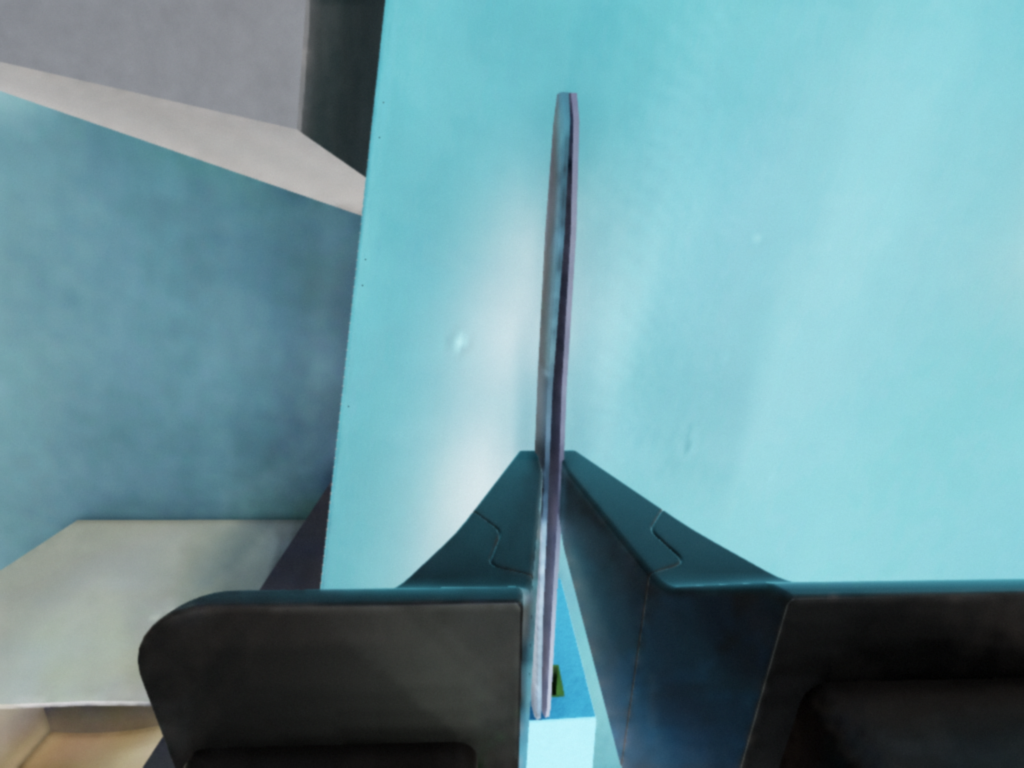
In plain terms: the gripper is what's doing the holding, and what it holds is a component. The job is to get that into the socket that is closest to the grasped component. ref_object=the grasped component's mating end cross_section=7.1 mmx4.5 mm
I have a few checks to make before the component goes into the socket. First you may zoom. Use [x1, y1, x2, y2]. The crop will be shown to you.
[450, 588, 630, 768]
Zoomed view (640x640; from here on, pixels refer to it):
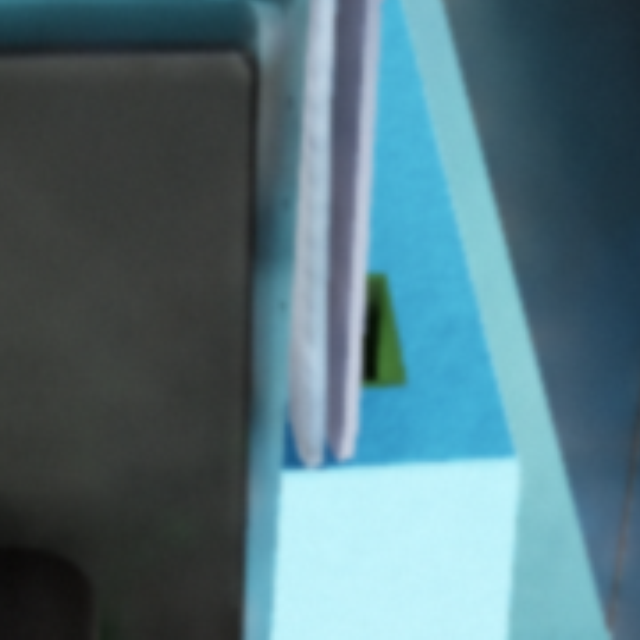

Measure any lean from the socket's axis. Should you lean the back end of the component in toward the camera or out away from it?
away

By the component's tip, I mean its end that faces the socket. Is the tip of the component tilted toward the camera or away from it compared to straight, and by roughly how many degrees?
Away from the camera, 4°

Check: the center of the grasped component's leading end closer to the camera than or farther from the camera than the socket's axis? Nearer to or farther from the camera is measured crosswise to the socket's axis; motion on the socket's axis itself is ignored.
closer

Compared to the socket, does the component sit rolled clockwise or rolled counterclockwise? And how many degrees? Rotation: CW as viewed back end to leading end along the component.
counterclockwise, 9°
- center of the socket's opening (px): (350, 329)
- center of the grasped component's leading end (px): (318, 432)
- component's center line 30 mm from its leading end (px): (330, 147)
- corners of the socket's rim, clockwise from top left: (303, 283), (381, 278), (400, 378), (317, 383)
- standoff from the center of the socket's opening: 0.4 mm
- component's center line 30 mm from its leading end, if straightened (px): (329, 125)
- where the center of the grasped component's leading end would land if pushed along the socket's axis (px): (318, 436)
